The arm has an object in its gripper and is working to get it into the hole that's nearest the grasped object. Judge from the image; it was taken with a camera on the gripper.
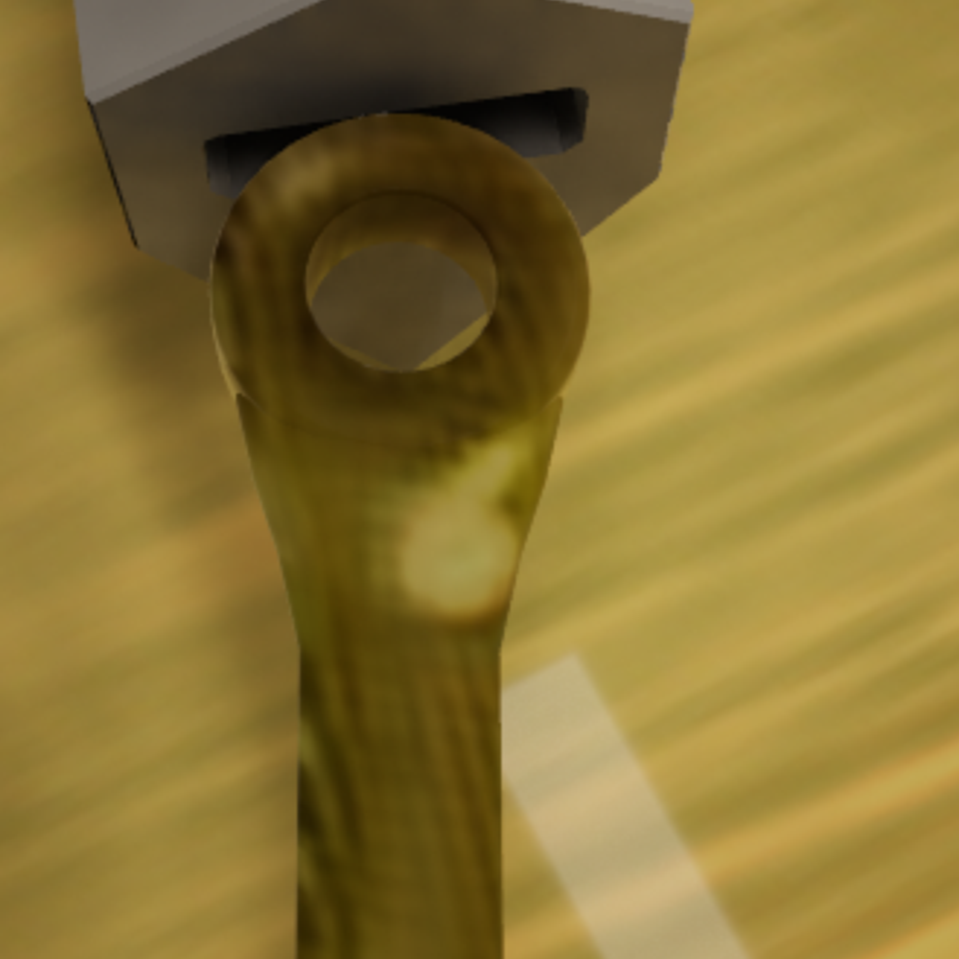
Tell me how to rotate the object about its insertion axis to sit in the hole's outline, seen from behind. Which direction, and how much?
Counterclockwise, 3 degrees
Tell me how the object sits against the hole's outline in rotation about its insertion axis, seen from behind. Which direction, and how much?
Clockwise, 3 degrees
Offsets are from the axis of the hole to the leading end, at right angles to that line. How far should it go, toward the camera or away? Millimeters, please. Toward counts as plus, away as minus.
-2.2 mm
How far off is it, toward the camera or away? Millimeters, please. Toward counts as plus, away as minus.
+2.2 mm
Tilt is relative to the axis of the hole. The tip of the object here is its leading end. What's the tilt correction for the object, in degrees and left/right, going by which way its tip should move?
8° left
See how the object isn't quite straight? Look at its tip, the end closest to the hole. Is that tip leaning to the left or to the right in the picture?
Right
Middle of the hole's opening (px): (396, 144)
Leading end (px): (399, 132)
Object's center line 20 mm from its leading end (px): (400, 437)
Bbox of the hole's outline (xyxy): [198, 84, 590, 201]
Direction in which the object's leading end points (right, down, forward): [-0.01, -0.96, 0.29]
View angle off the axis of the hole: 63°
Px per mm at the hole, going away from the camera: 7.3
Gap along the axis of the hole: 0.03 cm
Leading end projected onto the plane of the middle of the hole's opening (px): (398, 127)
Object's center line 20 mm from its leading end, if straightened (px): (447, 431)
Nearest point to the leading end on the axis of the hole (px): (397, 149)
